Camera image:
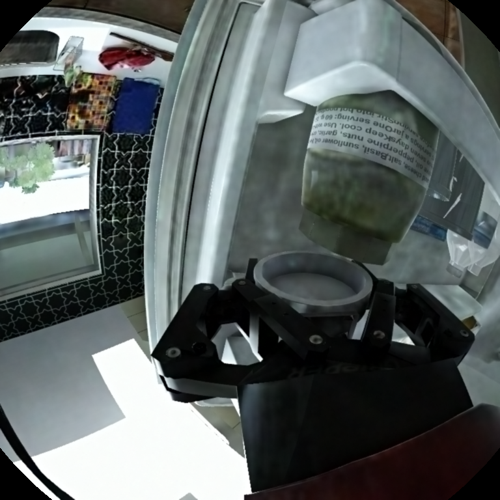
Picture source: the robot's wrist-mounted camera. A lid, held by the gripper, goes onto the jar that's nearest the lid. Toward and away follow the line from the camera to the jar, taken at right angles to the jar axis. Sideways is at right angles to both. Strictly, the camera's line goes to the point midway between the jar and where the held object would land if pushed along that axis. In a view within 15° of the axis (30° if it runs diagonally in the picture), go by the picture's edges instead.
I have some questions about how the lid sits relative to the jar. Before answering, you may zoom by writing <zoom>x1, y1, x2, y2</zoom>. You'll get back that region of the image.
<zoom>130, 140, 440, 450</zoom>
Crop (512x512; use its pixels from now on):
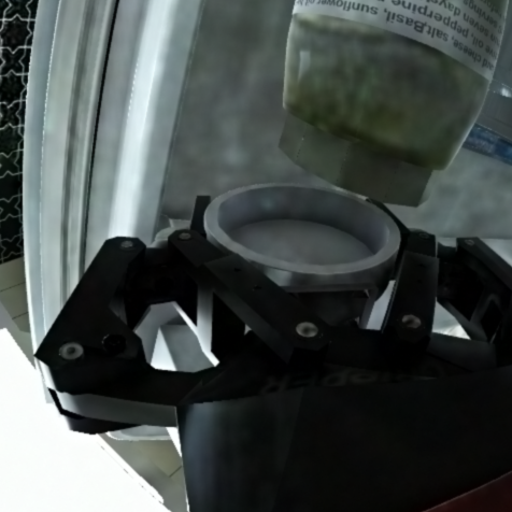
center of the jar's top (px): (353, 167)
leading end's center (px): (303, 217)
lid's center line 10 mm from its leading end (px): (300, 240)
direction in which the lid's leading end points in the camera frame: [0.01, -0.94, -0.34]
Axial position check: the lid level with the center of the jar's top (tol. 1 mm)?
no
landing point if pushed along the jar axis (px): (319, 174)
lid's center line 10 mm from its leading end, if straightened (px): (295, 239)
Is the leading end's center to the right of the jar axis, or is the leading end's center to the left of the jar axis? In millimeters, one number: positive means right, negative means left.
-11.6
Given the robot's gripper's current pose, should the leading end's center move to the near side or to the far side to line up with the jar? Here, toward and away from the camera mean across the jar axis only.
far side
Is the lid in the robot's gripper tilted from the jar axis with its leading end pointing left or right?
left
